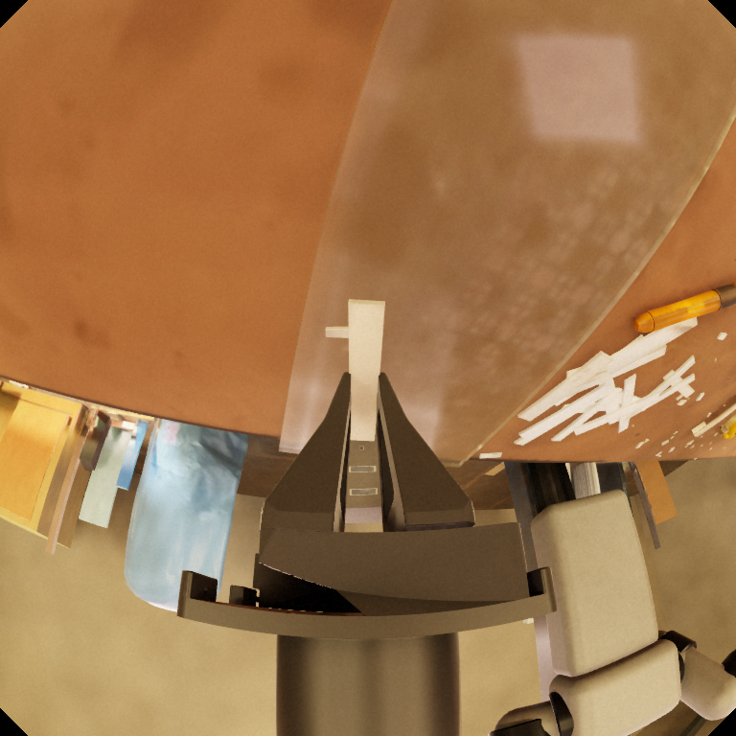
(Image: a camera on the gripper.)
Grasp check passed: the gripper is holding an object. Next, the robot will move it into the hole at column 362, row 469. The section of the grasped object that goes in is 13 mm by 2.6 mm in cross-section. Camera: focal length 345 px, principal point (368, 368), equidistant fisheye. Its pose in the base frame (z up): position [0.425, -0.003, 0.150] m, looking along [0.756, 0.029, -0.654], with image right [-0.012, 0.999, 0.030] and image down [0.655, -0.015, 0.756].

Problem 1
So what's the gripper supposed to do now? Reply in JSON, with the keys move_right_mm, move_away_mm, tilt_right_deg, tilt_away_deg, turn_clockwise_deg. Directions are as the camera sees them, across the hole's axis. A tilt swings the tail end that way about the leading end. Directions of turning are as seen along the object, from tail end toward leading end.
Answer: {"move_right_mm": -0.1, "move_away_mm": -6.0, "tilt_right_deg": 0, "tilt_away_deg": -5, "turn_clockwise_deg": -6}
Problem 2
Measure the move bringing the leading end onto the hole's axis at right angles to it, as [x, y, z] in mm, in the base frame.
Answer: [0.0, -0.2, 6.0]
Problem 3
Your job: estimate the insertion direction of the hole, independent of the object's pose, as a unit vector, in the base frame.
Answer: [1.00, 0.00, 0.00]
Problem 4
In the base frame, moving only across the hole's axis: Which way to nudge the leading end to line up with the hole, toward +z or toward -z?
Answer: +z
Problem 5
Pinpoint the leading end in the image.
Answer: (362, 438)
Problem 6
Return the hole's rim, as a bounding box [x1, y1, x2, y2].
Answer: [350, 466, 374, 472]
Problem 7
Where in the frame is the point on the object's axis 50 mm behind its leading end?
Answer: (363, 372)
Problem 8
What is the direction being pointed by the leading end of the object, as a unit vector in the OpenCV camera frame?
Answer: [-0.02, 0.72, 0.70]
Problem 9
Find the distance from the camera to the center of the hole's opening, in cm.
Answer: 20.5 cm
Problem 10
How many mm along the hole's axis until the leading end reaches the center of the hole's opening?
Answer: 26 mm
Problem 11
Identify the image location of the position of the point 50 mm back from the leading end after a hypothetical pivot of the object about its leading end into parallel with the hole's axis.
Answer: (362, 379)
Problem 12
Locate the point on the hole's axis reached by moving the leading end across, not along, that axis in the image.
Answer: (362, 448)
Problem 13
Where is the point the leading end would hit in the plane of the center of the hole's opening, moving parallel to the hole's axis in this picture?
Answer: (362, 460)
